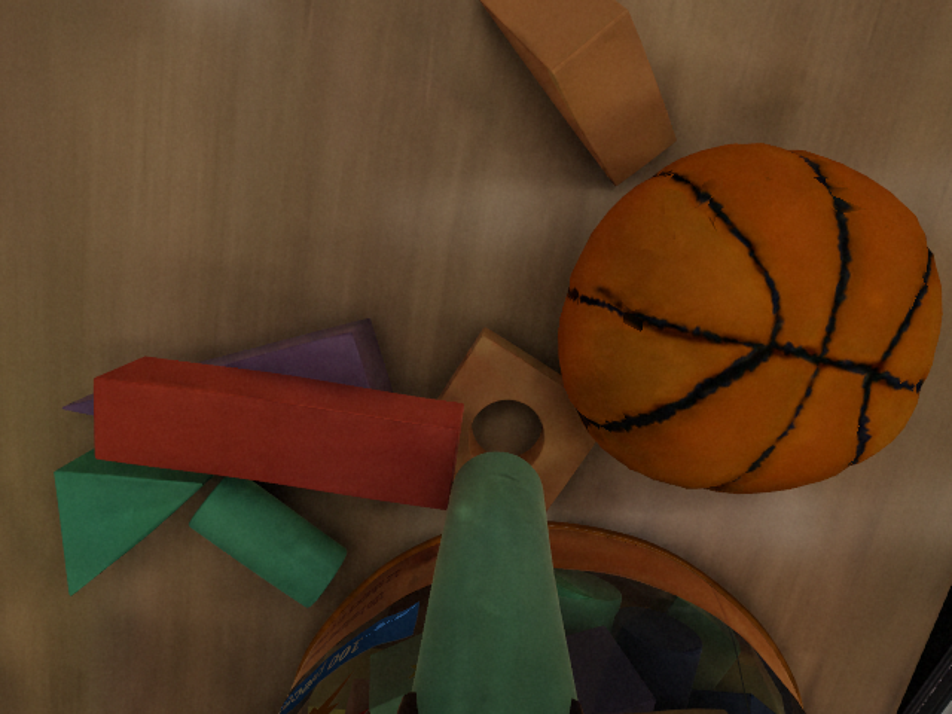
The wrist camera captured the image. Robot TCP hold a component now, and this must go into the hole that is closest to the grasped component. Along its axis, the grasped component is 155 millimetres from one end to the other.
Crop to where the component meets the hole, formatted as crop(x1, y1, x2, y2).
crop(220, 224, 710, 714)
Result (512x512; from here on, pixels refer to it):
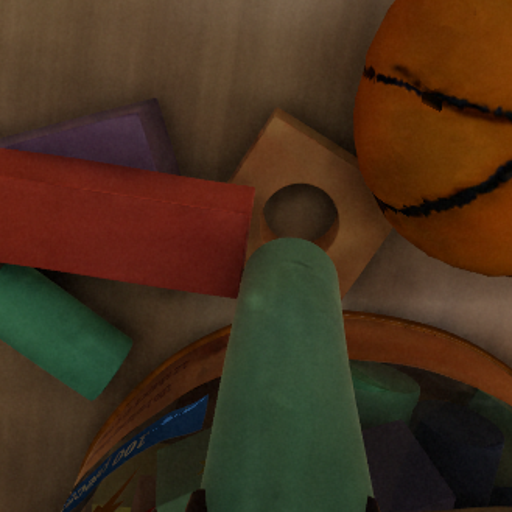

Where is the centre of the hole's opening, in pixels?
(298, 222)

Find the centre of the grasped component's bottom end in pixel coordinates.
(290, 281)

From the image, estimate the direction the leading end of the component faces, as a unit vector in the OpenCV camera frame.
[0.04, -0.22, 0.97]

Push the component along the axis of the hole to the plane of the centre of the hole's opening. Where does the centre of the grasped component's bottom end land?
(293, 226)

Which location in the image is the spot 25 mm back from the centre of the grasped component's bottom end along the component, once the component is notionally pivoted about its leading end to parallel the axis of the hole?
(288, 314)

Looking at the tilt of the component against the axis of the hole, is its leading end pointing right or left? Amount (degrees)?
1° left

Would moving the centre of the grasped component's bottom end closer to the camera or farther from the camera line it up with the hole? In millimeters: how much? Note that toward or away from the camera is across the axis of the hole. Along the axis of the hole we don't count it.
2 mm closer

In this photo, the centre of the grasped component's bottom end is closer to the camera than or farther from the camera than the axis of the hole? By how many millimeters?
2 mm farther

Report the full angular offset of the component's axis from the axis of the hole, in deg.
1
